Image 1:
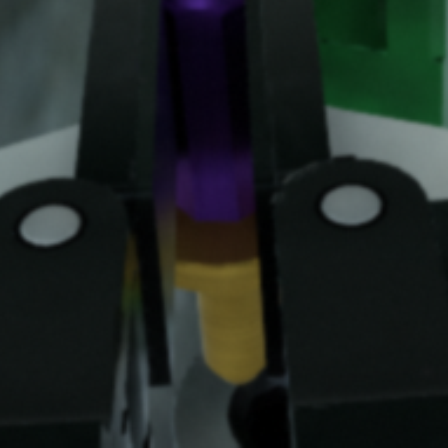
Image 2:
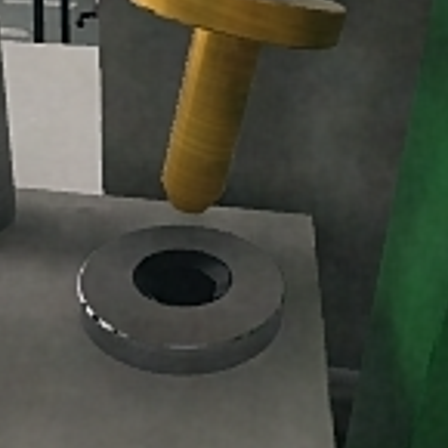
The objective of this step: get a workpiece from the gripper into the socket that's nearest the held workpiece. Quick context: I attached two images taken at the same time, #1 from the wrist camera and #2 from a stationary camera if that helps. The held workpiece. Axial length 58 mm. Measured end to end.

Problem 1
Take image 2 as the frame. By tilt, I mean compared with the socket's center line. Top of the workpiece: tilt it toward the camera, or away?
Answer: Toward
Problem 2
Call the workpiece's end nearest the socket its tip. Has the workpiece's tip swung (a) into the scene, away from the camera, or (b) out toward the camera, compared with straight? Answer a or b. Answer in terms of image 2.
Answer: b
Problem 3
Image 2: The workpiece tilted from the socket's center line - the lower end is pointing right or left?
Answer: Left
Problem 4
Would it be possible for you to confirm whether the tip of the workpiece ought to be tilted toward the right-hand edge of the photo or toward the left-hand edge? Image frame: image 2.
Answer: It ought to be tilted toward the right-hand edge.
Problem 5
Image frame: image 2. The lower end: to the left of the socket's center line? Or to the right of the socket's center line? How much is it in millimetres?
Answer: Right, 0.3 mm
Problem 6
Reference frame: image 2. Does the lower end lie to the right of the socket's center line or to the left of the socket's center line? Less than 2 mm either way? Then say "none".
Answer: none
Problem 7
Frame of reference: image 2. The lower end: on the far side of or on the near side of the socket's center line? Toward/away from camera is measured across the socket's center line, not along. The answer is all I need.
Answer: Far side
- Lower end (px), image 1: [239, 368]
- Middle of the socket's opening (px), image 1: [280, 412]
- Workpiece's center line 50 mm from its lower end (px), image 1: [207, 21]
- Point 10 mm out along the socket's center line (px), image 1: [275, 364]
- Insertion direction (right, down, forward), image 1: [0.06, 0.78, 0.63]
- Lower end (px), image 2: [188, 205]
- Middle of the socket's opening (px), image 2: [182, 275]
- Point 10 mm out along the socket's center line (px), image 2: [185, 205]
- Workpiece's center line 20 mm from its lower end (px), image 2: [224, 53]
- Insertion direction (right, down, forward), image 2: [-0.04, 0.91, 0.41]
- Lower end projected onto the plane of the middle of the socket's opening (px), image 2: [186, 256]
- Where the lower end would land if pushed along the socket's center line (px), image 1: [244, 404]
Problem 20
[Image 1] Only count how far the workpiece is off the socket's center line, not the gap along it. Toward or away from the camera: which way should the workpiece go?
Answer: Toward the camera
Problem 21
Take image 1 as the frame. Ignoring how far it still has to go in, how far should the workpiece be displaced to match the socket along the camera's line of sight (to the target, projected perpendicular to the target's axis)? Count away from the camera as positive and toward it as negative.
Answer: -1.6 mm
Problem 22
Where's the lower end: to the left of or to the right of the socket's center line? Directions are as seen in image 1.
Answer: Left
